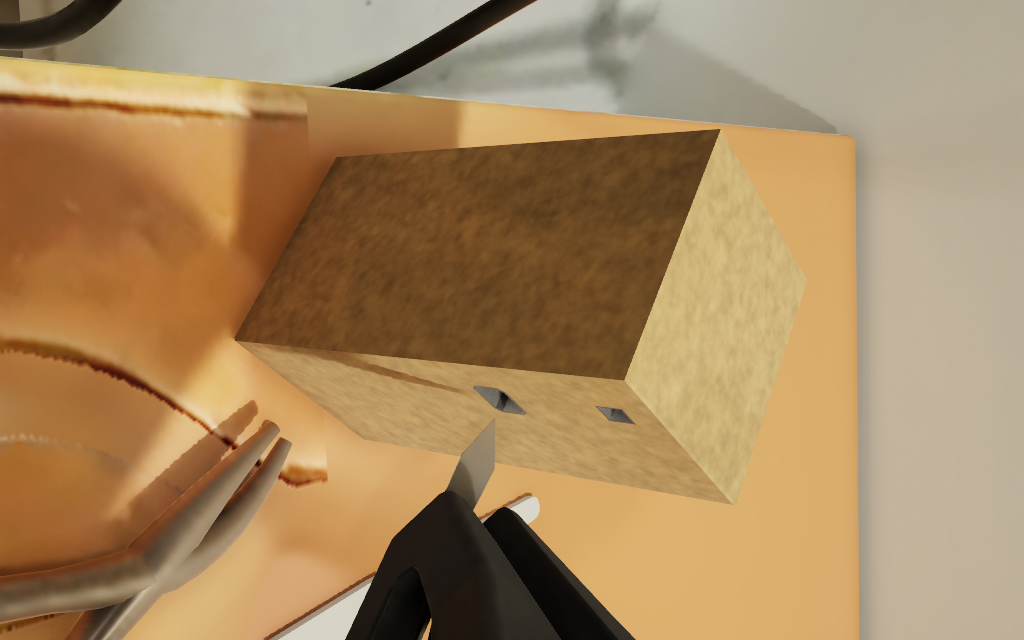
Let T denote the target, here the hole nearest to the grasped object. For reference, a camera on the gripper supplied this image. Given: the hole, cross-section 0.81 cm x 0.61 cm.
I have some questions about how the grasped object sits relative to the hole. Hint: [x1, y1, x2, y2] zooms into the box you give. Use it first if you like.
[430, 350, 590, 510]
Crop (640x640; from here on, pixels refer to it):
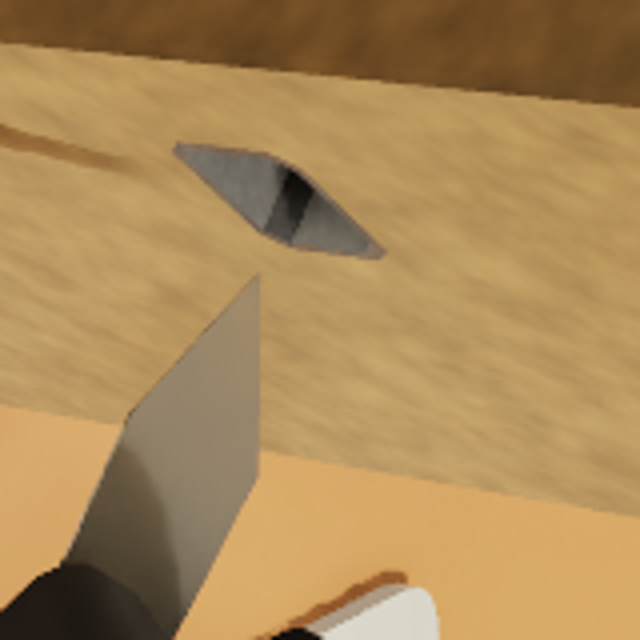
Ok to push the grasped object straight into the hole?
No. Twist the grasped object 38° clockwise, as seen from its rear end. Then slide it straight in.
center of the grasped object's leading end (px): (259, 274)
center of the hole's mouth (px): (279, 201)
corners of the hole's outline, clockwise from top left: (174, 148), (285, 161), (383, 255), (274, 240)
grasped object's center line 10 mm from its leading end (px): (165, 483)
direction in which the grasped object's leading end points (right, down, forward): [0.38, -0.83, 0.41]
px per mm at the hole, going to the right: 23.5
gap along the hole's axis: 3 mm
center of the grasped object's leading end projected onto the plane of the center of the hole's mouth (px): (288, 208)
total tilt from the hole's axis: 1°
